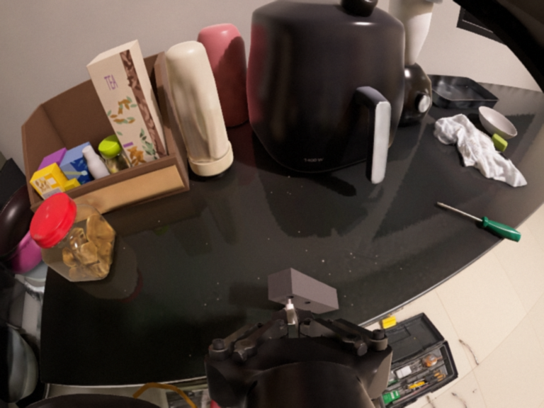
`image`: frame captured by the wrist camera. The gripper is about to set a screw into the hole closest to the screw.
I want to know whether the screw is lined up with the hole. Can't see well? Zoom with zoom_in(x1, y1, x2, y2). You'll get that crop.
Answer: zoom_in(240, 240, 340, 340)
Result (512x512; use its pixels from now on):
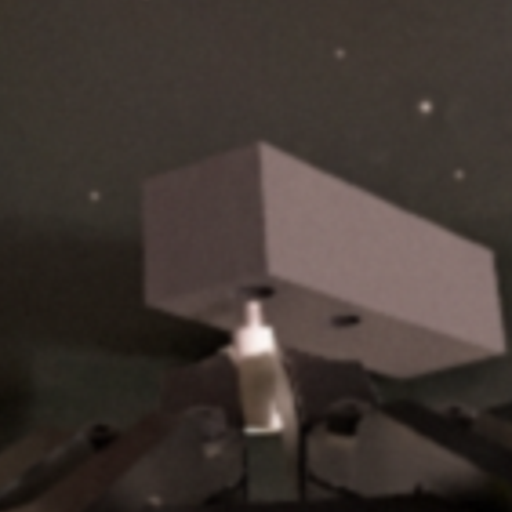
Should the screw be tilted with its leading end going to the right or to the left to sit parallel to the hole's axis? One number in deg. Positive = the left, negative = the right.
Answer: 0
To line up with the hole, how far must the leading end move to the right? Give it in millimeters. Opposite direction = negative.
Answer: 0
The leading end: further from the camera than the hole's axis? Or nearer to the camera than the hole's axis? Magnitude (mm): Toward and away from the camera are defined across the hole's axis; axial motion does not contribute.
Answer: Can't tell exactly from this view: probably between 4 mm nearer and 6 mm further. I'd look again from closer, or from another side.
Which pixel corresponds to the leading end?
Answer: [250, 301]
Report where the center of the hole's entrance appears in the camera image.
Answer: [251, 293]
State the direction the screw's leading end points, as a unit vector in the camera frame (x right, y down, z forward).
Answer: [-0.03, -0.87, 0.50]
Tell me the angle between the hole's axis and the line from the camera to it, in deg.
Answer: 73°
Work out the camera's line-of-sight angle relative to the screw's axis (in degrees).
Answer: 82°
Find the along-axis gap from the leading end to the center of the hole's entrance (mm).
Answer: 2 mm
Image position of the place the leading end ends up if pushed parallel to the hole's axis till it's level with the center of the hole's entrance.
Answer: [250, 293]
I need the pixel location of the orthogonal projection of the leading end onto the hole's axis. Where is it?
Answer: [252, 301]
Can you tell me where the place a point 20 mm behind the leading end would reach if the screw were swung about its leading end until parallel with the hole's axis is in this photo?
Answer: [256, 408]
